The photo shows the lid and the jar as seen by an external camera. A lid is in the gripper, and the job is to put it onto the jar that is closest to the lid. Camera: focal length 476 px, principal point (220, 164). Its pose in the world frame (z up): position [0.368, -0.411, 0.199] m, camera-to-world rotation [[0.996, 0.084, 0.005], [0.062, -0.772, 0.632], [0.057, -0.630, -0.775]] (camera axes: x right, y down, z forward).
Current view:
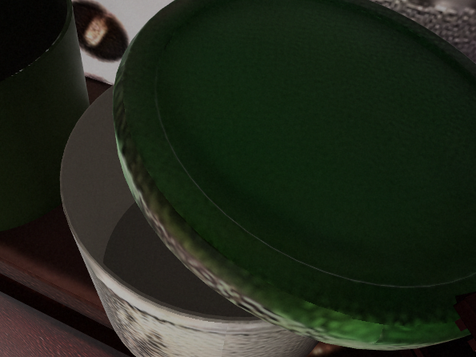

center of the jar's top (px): (232, 158)
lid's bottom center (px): (328, 137)
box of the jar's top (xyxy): [59, 52, 402, 323]
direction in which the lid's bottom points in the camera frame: [-0.21, 0.61, 0.77]
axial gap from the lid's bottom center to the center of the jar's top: 22 mm
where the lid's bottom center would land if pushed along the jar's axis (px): (311, 184)
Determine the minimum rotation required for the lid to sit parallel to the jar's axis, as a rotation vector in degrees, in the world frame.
[0, -9, 0]
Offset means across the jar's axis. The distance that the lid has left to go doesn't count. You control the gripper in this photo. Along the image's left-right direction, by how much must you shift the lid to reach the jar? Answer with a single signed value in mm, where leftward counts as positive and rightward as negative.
+27 mm
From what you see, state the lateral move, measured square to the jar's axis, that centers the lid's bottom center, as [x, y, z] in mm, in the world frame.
[-25.9, 8.1, 0.0]
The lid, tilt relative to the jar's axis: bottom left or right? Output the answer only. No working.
left
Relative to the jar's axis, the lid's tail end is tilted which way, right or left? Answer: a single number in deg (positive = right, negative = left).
9
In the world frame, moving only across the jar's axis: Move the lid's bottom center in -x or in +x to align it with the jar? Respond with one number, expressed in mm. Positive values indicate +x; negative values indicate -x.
-26
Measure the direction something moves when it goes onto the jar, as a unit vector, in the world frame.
[0.00, 0.00, -1.00]
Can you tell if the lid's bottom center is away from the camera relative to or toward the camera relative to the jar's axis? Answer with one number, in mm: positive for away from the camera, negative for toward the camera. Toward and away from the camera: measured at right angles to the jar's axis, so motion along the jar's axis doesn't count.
-3
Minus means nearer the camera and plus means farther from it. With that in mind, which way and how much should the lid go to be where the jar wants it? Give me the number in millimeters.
+3 mm
